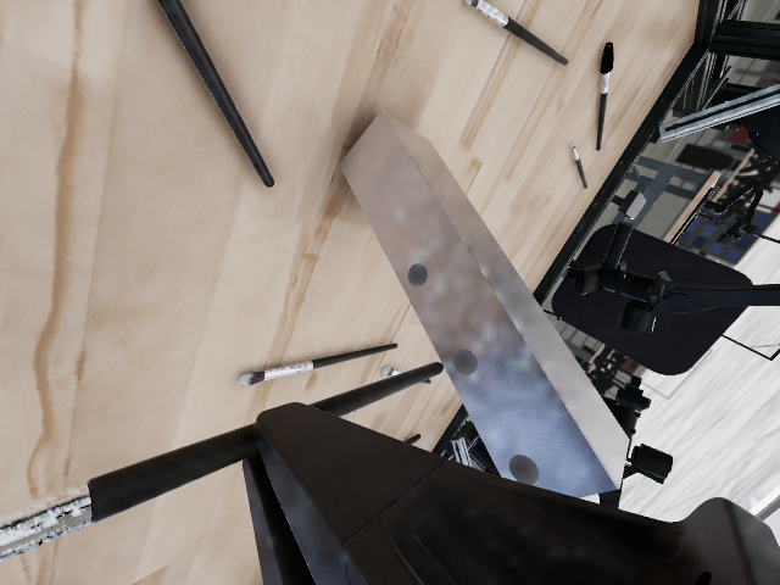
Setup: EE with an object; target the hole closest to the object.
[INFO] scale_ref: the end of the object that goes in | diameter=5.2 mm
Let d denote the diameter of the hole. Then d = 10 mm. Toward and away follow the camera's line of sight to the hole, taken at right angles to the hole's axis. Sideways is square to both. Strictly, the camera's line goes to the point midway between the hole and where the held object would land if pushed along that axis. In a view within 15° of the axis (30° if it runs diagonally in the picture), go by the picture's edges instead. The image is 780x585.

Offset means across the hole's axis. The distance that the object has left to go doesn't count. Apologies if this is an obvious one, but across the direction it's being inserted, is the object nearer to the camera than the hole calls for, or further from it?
further

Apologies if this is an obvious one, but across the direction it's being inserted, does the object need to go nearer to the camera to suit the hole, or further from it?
nearer

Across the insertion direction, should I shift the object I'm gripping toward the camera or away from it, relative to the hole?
I should shift it toward the camera.
